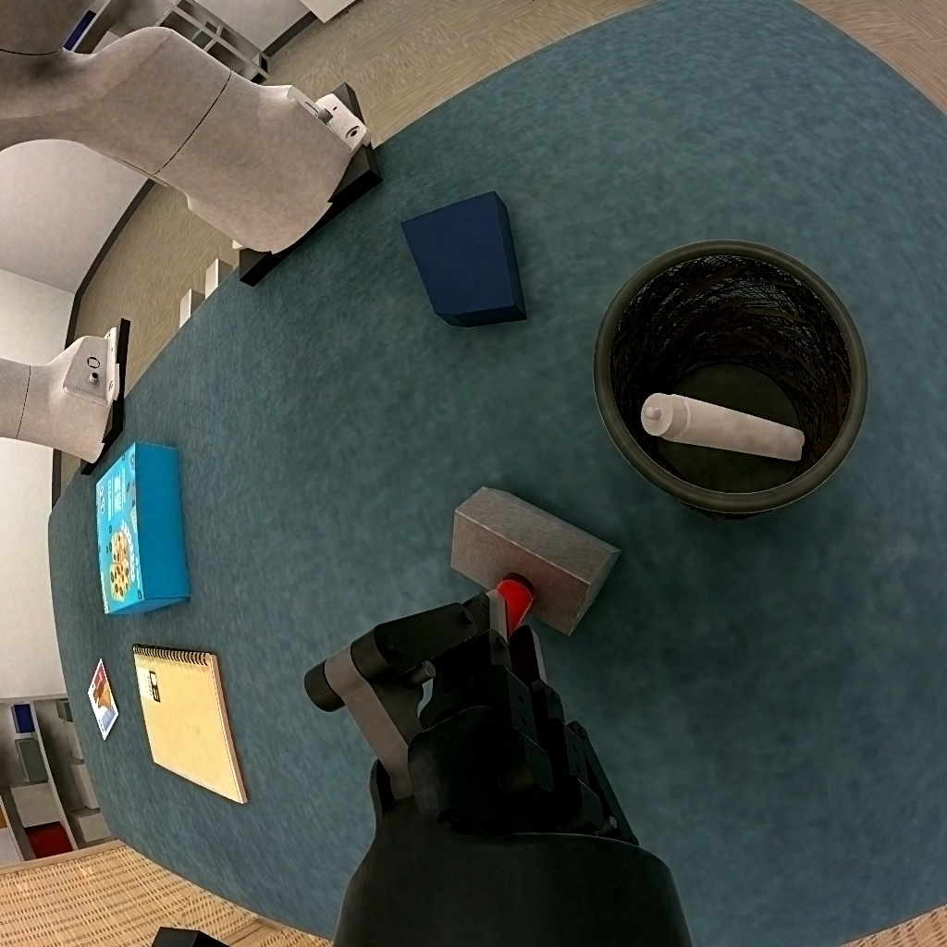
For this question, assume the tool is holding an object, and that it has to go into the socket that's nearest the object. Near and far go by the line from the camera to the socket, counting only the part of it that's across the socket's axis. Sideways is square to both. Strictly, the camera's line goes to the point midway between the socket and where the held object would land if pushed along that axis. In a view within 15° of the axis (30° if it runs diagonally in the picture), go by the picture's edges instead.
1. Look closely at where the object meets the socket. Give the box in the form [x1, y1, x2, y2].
[470, 520, 570, 620]
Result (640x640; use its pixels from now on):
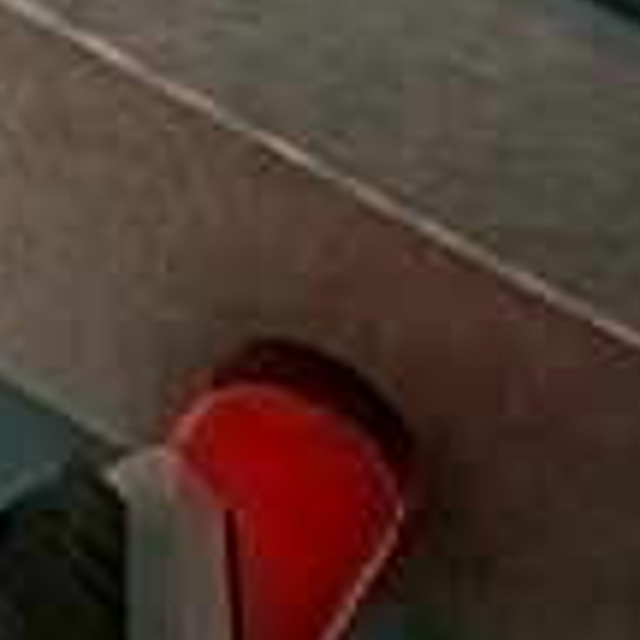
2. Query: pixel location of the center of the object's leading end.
[297, 467]
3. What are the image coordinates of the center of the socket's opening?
[315, 436]
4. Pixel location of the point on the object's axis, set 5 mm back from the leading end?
[267, 513]
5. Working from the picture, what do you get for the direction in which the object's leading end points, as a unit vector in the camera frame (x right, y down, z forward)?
[0.49, -0.50, 0.71]
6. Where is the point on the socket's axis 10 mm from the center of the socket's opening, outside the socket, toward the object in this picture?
[241, 520]
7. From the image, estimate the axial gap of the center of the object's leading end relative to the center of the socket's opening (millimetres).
2.0 mm
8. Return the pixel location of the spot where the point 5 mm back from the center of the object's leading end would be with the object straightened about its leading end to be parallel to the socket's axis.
[261, 509]
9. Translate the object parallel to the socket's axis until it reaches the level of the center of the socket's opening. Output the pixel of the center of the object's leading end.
[311, 451]
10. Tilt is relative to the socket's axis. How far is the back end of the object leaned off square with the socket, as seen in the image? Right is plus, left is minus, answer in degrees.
6°
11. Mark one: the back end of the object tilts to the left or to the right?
right
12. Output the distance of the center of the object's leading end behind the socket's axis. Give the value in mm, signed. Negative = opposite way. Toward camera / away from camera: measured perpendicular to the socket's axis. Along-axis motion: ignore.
1.7
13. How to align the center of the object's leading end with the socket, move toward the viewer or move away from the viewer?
toward
